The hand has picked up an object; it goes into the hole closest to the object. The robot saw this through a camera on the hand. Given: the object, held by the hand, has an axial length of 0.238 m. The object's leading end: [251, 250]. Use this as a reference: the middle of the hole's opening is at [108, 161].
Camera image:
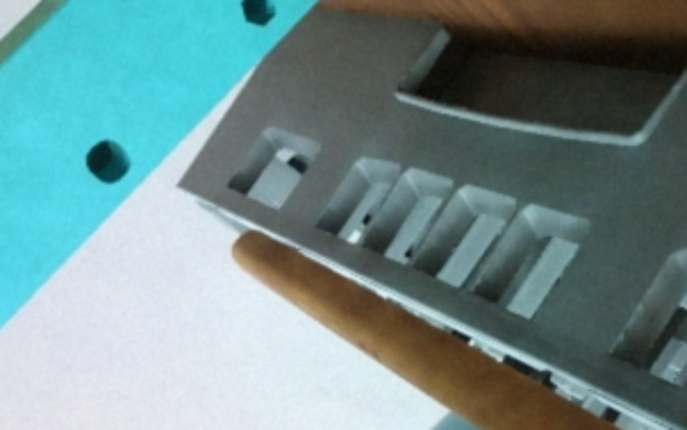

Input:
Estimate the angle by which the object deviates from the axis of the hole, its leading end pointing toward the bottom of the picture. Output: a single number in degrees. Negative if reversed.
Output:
-1.1
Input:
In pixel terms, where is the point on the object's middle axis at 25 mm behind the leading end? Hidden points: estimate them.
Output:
[305, 283]
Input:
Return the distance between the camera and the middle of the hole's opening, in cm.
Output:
32.9 cm
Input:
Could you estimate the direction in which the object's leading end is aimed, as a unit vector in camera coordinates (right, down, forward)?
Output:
[-0.51, -0.23, 0.83]
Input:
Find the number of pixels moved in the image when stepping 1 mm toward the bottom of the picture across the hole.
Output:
4.1
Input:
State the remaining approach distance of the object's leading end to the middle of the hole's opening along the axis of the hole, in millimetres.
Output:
Can't tell exactly when looking along the axis: roughly 115 to 149 mm. A side view would settle it.
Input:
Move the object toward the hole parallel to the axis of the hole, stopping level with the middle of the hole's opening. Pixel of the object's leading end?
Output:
[85, 163]
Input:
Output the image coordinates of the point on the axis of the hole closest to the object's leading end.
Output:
[283, 247]
